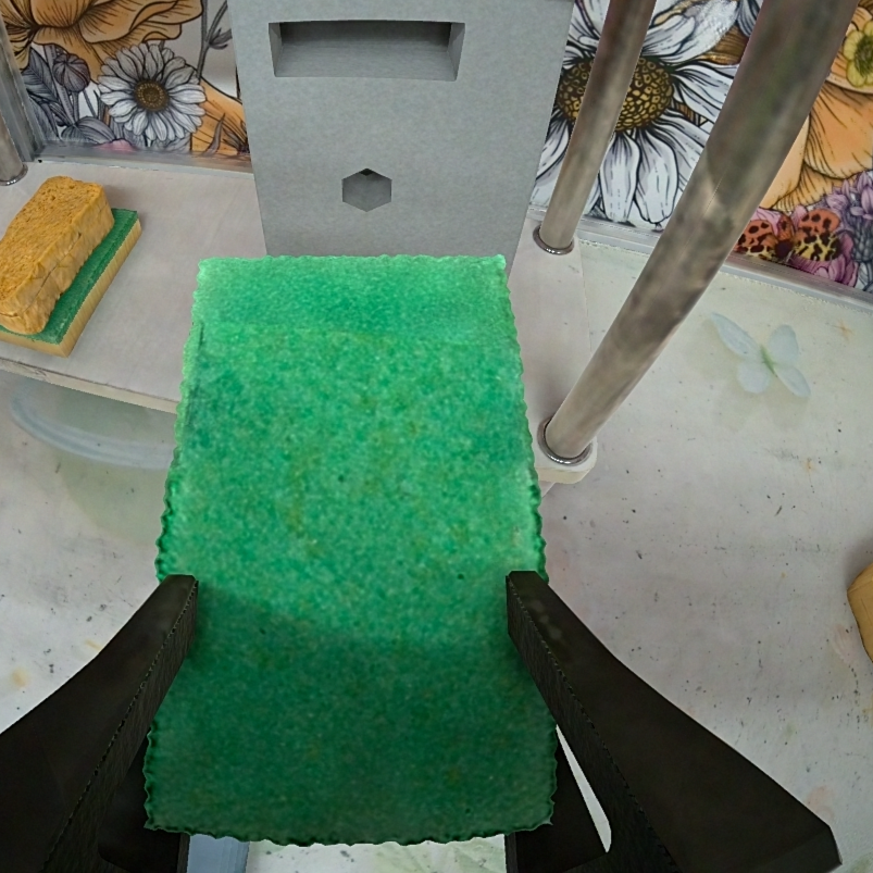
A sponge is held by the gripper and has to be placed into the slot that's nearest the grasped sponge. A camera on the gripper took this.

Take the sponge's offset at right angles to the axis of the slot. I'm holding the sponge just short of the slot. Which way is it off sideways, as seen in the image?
Left.

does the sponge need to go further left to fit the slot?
no

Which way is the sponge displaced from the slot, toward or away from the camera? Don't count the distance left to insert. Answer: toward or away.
away

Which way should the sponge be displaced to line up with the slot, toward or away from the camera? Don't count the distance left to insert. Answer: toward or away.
toward

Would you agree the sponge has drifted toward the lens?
No

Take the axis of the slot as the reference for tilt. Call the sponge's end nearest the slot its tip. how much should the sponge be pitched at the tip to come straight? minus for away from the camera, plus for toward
-6°
